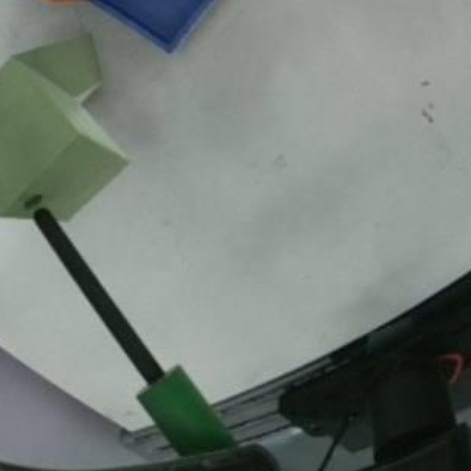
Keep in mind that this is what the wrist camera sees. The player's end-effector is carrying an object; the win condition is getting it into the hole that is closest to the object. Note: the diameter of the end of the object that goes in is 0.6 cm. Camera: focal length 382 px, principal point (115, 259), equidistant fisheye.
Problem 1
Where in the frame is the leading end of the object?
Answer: (37, 210)
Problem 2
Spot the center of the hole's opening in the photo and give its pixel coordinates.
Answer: (33, 201)
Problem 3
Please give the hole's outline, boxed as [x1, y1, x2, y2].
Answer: [23, 194, 42, 209]
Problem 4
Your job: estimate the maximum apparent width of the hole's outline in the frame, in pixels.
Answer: 22
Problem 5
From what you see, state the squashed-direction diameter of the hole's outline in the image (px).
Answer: 9
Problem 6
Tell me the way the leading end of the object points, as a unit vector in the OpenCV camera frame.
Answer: [-0.58, -0.79, 0.23]
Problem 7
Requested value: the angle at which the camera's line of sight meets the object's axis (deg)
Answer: 64
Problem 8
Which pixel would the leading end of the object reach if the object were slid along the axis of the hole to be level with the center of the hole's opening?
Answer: (34, 205)
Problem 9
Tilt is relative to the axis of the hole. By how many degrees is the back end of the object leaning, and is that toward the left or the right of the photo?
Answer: 2°, toward the left.
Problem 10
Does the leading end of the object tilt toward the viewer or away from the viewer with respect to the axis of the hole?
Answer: Away
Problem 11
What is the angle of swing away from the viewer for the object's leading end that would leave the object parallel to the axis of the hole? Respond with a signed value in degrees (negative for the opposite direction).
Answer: -3
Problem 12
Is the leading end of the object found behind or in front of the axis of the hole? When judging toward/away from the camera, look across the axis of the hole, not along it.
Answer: Behind
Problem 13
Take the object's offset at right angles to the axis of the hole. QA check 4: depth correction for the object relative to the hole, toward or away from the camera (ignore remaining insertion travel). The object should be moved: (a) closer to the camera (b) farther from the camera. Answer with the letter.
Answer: a
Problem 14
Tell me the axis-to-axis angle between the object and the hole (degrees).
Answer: 3
